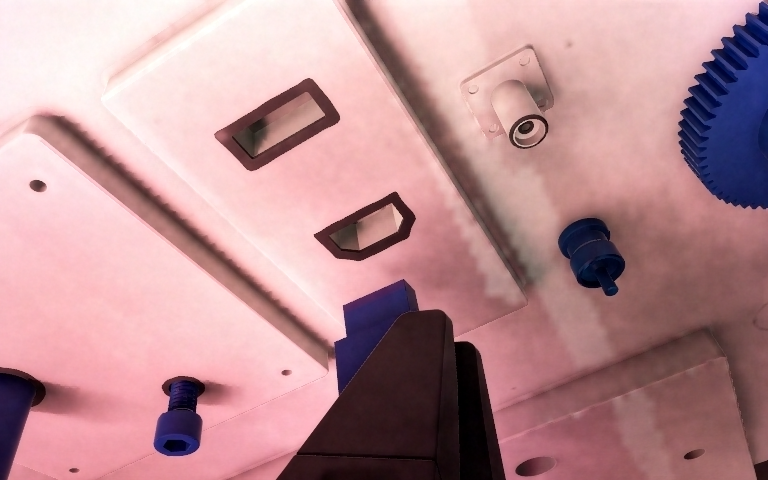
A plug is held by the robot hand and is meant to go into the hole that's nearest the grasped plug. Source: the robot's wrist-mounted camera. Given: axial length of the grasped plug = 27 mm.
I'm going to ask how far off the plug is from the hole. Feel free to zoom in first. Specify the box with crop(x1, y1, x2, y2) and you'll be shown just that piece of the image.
crop(300, 170, 490, 360)
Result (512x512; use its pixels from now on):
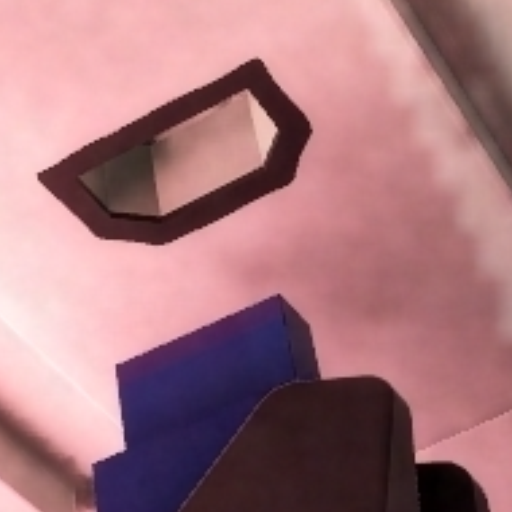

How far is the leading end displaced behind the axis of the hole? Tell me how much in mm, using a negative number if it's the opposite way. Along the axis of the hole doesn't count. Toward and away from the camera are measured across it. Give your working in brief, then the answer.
Leading end at (217, 350), hole at (186, 166)
Gap along the axis ≈ 15.6 mm
Pushed straight in, it lands at (196, 228)
Its miss has a component of 62.5 px away from the viewer
Scale that way ≈ 7.54 px/mm
Offset = 62.5 / 7.54 = 8.3 mm
So: 8.3

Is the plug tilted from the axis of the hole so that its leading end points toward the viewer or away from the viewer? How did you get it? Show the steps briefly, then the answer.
If it were straight, the plug would be seen about 50° from end-on
It's seen about 55° from end-on
Its back end leans 55 - 50 = 5° away from the viewer, so its leading end points toward the viewer
So: Toward
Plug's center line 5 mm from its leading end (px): (224, 396)
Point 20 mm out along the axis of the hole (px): (215, 327)
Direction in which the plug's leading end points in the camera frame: [-0.13, -0.75, 0.65]
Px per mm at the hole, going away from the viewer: 7.8
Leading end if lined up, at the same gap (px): (208, 288)
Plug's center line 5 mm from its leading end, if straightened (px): (225, 393)
